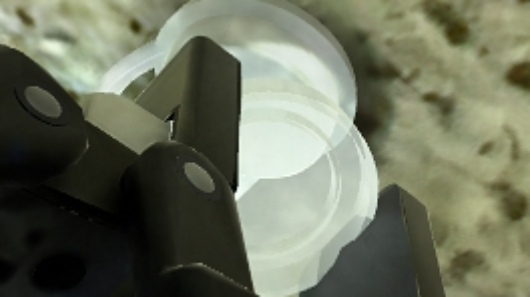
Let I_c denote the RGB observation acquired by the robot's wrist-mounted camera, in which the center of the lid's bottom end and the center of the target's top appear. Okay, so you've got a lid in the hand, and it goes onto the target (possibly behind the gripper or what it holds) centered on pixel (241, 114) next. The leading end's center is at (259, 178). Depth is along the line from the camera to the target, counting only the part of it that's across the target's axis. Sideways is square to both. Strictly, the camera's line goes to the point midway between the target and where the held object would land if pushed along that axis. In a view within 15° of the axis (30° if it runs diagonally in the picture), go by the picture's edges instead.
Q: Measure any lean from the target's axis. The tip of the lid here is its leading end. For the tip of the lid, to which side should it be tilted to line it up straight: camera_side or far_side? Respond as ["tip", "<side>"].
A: ["tip", "camera_side"]
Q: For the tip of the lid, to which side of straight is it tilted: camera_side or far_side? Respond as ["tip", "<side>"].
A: ["tip", "far_side"]
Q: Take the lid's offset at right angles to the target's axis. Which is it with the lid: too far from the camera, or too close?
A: Too far from the camera, 1.3 mm.
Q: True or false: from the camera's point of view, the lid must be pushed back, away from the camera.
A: False
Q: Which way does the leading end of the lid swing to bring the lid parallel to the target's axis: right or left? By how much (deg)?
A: 13° right
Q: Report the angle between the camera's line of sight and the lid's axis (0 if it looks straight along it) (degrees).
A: 25
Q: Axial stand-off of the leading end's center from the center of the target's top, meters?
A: 0.0098 m
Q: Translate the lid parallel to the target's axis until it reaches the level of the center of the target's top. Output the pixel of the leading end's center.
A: (276, 135)
